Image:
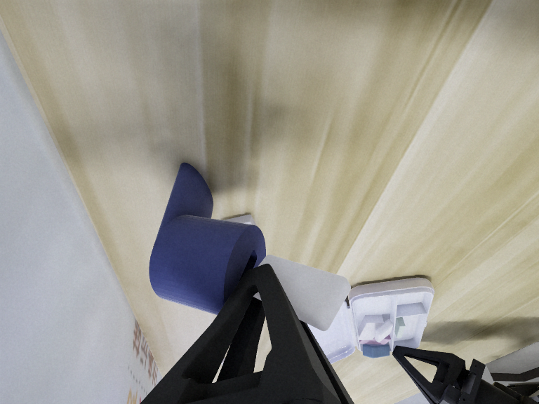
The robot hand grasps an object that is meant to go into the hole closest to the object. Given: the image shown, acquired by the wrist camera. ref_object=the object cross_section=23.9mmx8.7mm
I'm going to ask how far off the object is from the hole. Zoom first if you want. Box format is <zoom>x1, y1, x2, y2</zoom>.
<zoom>180, 180, 350, 350</zoom>
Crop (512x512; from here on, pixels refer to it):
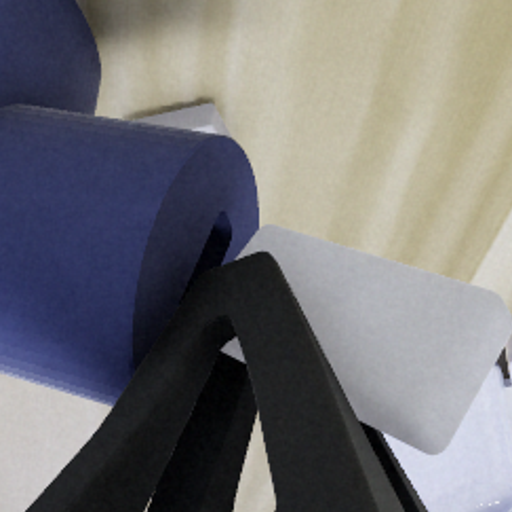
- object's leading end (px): (235,280)
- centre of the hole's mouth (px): (204,274)
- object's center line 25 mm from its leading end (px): (332,319)
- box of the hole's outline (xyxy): [170, 204, 234, 349]
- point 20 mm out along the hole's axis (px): (305,297)
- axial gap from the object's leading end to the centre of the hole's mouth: 0.006 m
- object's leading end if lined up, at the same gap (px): (235,281)
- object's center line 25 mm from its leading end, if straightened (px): (366,309)
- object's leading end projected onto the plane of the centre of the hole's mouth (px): (204,273)
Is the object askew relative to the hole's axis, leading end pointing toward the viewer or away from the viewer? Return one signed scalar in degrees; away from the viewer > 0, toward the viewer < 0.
26.3
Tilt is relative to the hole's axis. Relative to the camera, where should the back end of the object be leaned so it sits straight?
Away from the camera
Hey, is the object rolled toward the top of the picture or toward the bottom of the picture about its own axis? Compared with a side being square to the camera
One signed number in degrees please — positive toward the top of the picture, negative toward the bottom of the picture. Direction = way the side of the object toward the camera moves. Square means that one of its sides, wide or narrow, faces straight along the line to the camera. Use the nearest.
22.7
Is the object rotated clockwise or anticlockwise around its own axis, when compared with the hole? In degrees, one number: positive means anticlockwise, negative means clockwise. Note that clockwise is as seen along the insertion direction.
-1.7
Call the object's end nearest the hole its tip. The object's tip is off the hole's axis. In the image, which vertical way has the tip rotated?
Up
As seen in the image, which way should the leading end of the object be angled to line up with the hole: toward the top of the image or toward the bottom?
bottom
